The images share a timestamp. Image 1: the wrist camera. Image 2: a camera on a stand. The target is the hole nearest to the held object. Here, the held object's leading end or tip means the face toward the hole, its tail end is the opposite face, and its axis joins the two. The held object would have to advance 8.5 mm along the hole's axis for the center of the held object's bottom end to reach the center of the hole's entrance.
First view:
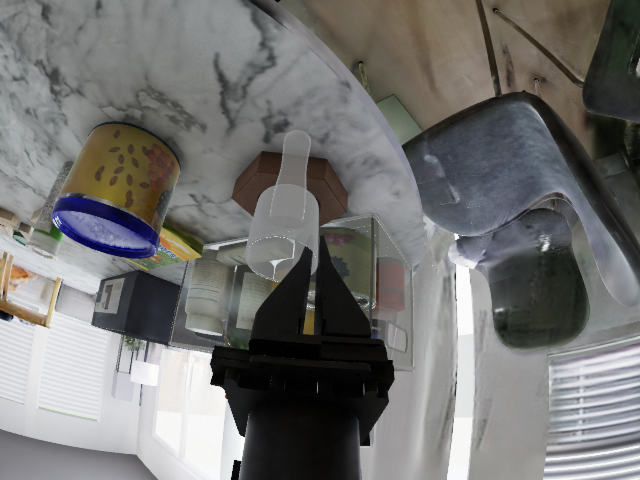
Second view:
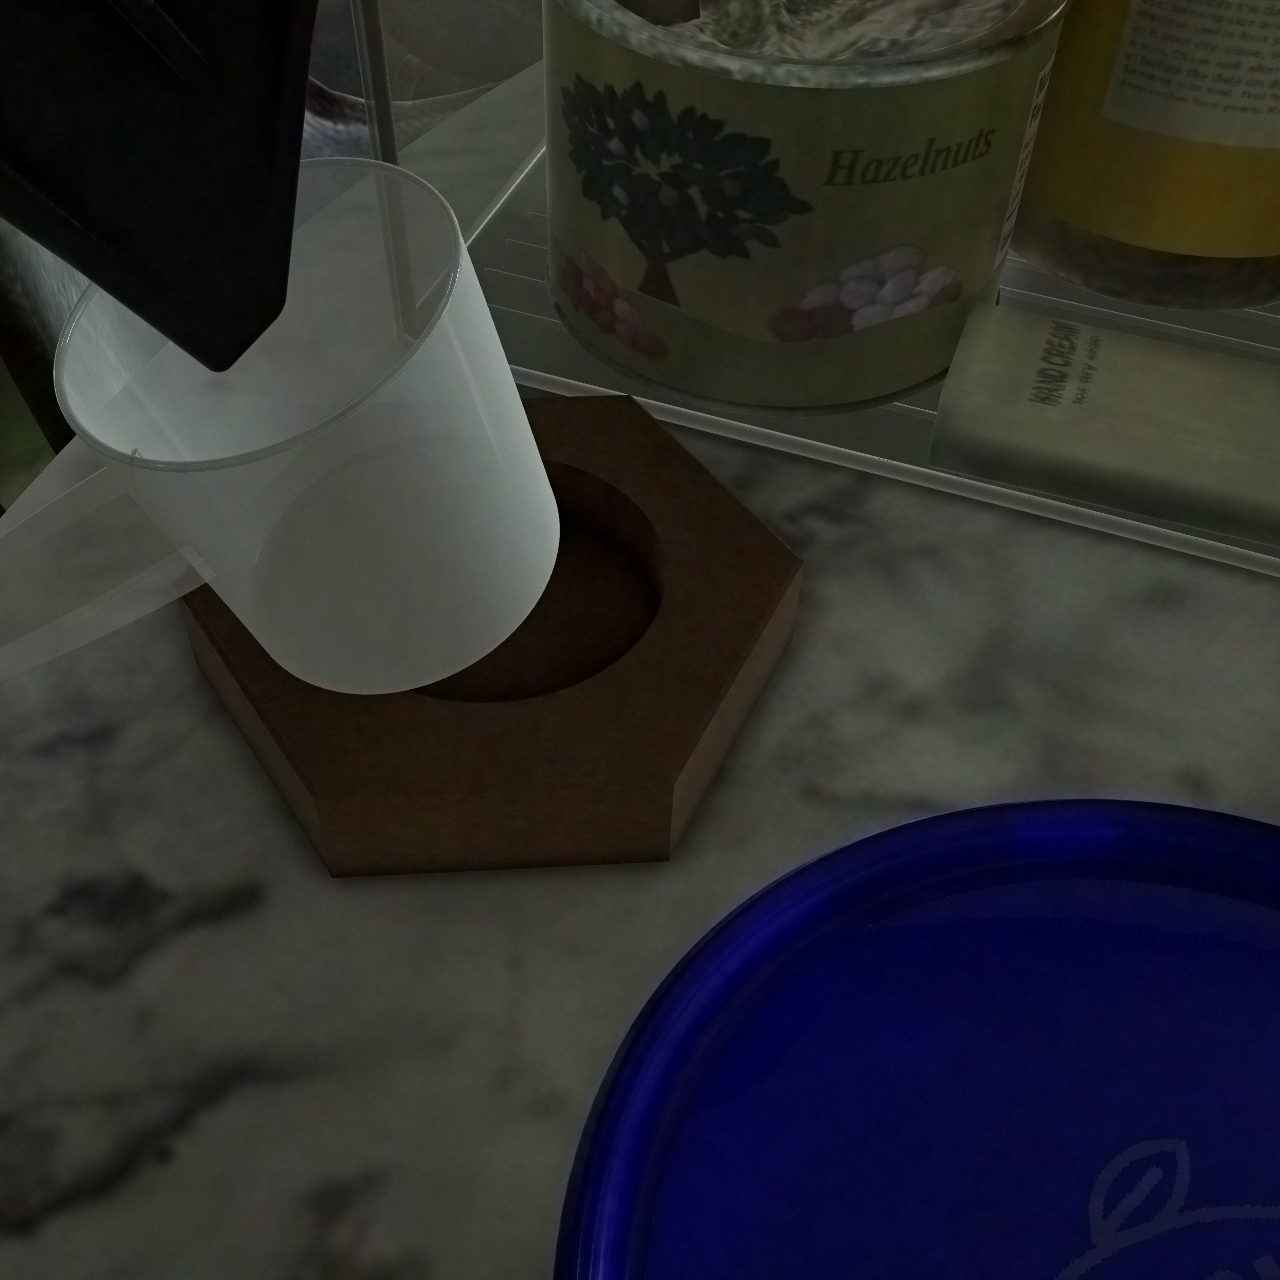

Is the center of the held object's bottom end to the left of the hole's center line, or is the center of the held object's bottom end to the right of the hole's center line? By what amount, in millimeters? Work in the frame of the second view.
Left, 11.8 mm

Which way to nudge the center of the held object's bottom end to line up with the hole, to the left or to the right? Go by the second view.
Right

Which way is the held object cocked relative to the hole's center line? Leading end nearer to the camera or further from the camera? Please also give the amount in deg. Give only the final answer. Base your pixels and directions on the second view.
Further, 6.1°

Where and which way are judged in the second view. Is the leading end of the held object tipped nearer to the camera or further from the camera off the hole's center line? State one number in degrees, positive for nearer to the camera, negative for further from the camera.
-6.1

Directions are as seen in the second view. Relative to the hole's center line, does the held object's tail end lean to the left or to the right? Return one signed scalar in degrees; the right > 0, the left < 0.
-14.3

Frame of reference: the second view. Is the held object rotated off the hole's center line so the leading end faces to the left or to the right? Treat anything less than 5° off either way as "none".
Right

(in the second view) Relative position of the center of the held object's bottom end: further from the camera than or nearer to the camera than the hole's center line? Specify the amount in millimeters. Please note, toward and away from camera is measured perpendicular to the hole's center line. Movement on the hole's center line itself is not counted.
Nearer, 5.5 mm
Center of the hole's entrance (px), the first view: [288, 205]
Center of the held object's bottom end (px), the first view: [288, 206]
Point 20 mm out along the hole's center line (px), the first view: [285, 229]
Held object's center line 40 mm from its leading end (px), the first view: [281, 251]
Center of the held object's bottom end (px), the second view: [405, 561]
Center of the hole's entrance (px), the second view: [492, 569]
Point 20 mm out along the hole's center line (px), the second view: [485, 462]
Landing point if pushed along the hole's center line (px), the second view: [411, 604]
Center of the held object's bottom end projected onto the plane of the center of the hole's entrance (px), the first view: [289, 196]
